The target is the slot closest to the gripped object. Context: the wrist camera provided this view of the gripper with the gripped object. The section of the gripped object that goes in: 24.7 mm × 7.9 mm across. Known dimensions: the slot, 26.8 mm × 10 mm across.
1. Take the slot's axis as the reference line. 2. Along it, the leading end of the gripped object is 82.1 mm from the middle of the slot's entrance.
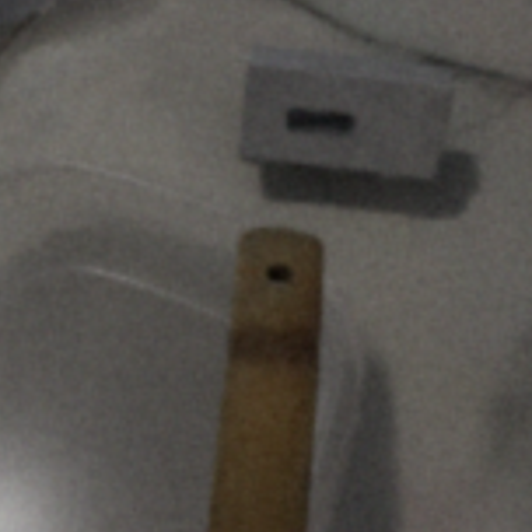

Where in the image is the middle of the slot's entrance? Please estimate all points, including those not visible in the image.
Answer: [320, 123]
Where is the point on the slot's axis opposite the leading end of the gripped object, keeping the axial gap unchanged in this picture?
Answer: [321, 243]
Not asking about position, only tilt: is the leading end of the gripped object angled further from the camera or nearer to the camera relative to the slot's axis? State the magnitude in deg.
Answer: 12° nearer
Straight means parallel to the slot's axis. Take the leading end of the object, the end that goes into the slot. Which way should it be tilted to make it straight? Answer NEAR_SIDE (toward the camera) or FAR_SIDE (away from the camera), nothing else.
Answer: FAR_SIDE
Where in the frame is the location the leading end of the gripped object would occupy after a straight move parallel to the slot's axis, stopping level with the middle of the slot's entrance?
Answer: [290, 116]
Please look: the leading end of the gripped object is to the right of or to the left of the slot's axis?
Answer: Left
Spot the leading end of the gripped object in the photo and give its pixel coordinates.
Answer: [281, 234]
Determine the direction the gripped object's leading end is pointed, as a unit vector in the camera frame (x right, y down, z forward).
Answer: [0.11, -0.64, 0.76]
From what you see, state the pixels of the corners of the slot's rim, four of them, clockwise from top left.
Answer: [288, 108], [356, 116], [352, 138], [285, 130]
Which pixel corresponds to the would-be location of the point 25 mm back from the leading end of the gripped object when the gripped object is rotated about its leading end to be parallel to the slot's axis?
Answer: [277, 285]
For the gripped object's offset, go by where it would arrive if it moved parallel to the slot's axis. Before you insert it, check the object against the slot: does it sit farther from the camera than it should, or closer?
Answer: Closer
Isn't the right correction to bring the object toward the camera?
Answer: No
